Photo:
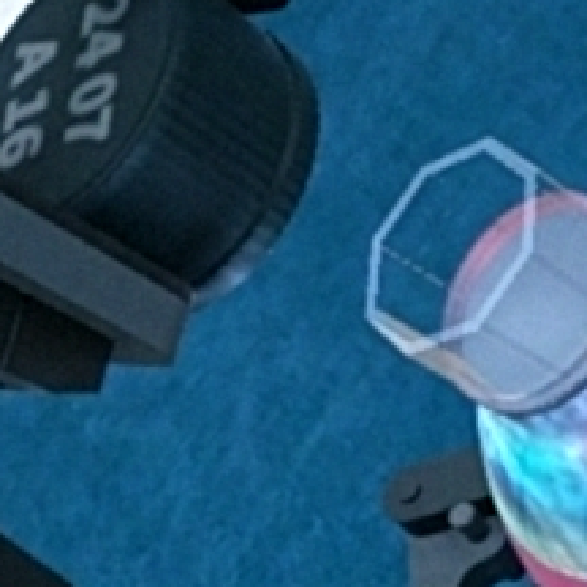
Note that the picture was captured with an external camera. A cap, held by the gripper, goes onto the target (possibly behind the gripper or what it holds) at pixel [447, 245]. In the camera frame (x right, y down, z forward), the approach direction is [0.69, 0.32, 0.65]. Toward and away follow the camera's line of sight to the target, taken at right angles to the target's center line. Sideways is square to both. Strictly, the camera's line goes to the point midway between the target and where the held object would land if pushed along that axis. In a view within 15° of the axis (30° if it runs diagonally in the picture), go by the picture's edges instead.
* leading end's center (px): (199, 179)
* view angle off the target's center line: 51 deg
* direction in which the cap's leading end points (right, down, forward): [0.60, 0.33, 0.73]
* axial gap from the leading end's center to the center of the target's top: 30.0 mm
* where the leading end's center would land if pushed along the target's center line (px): (404, 301)
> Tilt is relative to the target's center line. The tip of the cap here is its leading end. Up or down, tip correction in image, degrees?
Up 3°
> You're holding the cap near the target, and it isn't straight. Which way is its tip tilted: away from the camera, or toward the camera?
away
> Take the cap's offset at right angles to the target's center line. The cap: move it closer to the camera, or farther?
Closer
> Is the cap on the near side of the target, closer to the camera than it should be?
No
